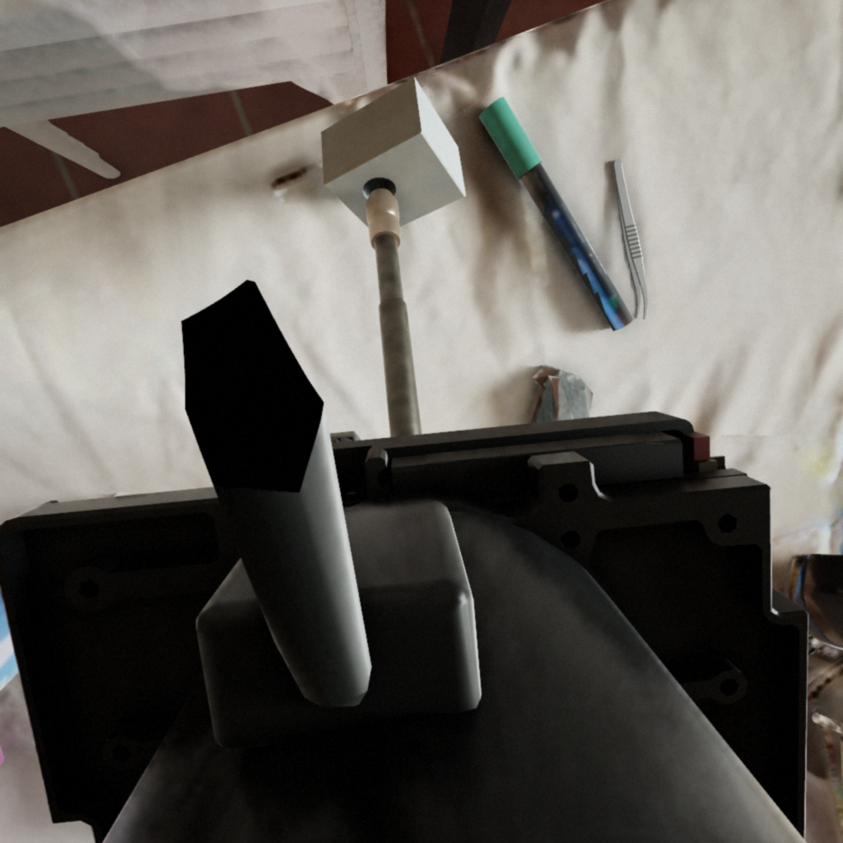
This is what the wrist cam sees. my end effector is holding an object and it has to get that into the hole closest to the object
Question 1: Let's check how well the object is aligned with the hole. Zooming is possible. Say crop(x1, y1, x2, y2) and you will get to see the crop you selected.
crop(290, 150, 470, 330)
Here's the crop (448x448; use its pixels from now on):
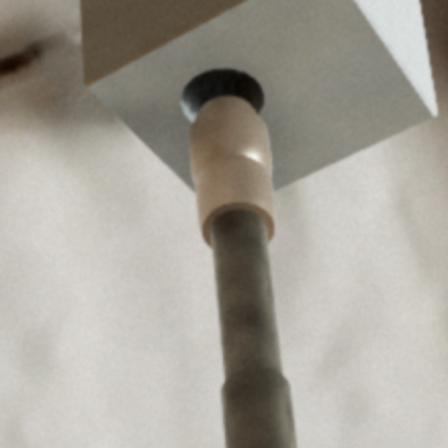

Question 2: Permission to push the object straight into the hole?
No. Swing the object's rear end 7° farther from the camera, pivoting on its leading end. Then push it straight in.

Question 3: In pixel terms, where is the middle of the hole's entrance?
x=222, y=100

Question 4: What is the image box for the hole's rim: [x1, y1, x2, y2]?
[181, 68, 263, 130]

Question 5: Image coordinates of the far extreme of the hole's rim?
x=225, y=130

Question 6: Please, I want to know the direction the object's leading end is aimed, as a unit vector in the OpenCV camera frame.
[-0.11, -0.89, 0.45]

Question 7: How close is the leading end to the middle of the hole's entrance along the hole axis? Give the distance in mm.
3 mm

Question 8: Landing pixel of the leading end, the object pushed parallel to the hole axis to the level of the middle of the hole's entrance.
x=224, y=101

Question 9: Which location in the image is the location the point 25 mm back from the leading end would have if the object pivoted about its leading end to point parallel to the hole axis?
x=237, y=239

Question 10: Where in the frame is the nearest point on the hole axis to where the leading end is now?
x=223, y=114
